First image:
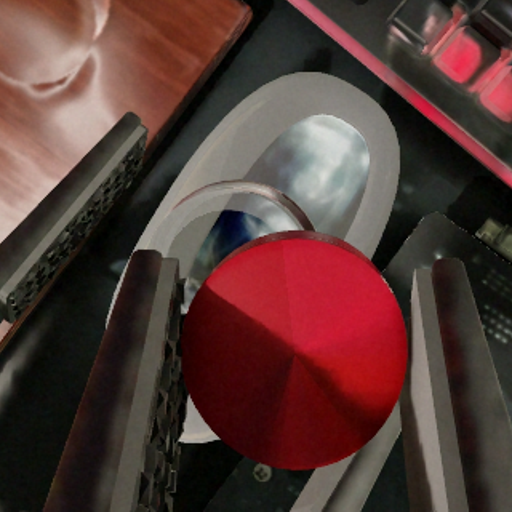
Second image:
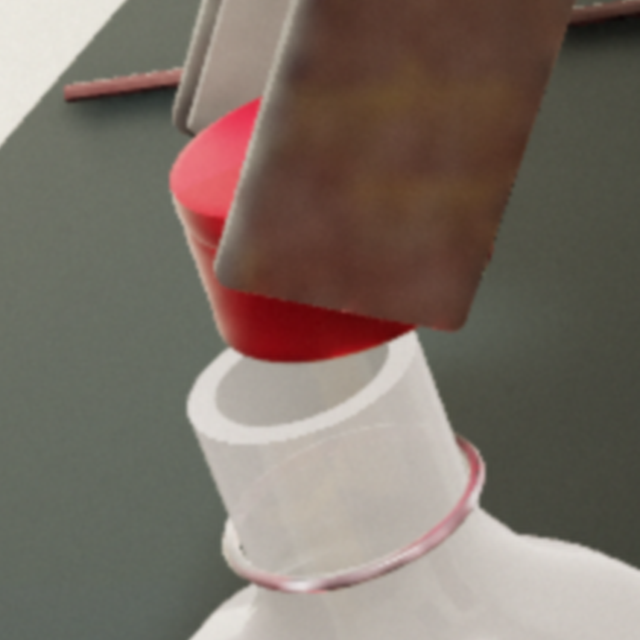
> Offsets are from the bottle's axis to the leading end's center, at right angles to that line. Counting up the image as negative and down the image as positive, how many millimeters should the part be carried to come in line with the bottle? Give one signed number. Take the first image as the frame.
-9 mm
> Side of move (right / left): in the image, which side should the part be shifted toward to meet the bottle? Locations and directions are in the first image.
Left
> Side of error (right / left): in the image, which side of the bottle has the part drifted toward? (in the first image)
Right
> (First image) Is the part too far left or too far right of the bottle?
right
